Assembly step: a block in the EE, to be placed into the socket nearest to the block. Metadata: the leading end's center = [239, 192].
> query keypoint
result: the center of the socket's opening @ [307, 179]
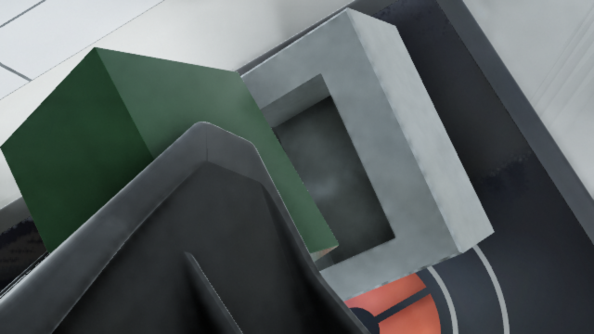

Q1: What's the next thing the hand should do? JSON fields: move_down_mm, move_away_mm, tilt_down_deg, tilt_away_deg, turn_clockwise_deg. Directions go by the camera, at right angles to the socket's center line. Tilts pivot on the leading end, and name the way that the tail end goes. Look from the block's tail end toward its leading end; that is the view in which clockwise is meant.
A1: {"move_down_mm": -0.4, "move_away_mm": -0.5, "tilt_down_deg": 2, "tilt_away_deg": -1, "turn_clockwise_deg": 9}

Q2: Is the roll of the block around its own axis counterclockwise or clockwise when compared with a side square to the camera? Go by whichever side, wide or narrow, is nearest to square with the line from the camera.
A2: Counterclockwise
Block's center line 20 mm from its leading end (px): [171, 198]
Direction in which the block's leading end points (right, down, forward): [0.49, -0.02, 0.87]
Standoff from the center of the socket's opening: 28 mm
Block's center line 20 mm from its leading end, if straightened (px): [173, 202]
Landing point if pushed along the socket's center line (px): [306, 181]
